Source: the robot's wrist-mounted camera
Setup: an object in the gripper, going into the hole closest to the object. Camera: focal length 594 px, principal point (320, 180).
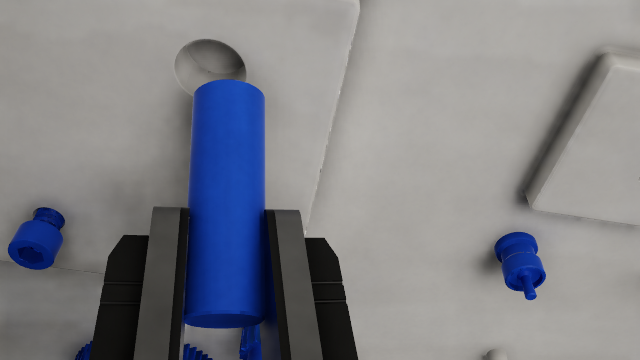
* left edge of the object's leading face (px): (193, 93)
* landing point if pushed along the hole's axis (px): (236, 70)
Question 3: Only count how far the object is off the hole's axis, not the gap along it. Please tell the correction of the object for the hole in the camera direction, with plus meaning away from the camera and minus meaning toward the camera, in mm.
+2.5 mm
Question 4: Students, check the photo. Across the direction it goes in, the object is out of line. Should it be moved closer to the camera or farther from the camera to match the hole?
Farther
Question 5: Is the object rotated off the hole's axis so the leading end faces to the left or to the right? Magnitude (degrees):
left, 11°
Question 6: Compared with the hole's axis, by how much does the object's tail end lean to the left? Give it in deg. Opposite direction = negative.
-11
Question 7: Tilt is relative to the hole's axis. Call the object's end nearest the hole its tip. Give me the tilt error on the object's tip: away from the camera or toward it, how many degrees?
Toward the camera, 23°
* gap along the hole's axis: 11.9 mm
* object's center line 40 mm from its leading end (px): (225, 274)
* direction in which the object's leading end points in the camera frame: [-0.04, -0.91, 0.41]
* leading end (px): (229, 97)
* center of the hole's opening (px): (210, 72)
